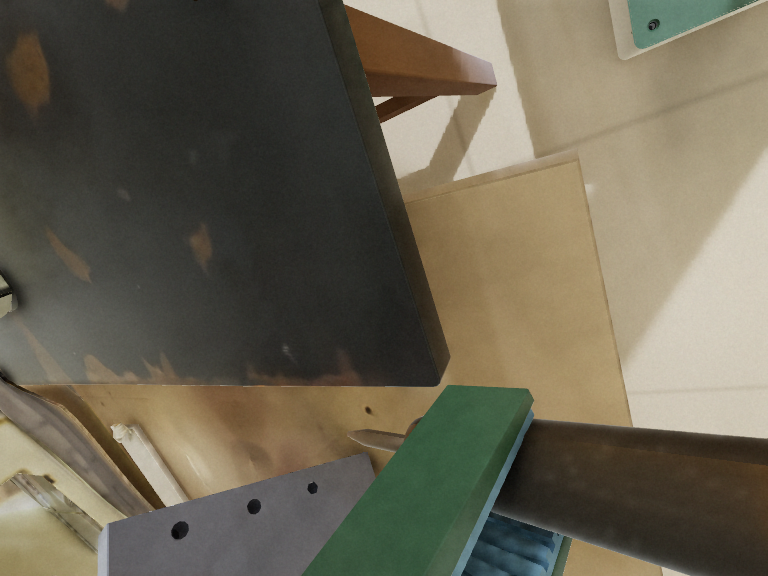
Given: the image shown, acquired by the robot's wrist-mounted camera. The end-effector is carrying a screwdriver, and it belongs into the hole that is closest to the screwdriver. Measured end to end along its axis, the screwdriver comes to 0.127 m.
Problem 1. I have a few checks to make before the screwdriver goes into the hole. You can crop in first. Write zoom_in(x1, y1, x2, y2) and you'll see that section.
zoom_in(190, 340, 420, 570)
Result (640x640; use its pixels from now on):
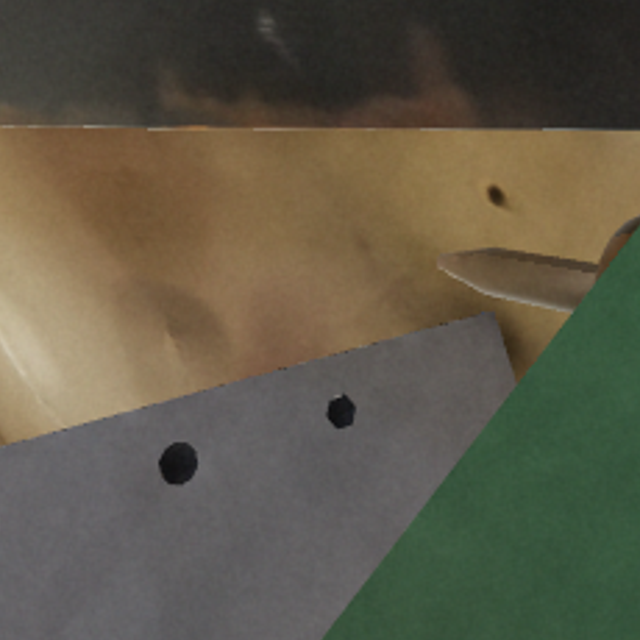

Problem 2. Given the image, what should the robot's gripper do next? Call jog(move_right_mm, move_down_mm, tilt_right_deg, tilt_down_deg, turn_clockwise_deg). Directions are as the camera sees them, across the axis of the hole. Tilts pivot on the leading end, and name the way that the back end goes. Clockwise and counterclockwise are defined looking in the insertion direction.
jog(0.2, 4.2, -8, -24, 0)
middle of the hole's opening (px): (178, 463)
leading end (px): (442, 261)
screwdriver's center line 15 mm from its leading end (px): (510, 274)
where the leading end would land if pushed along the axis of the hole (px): (183, 438)
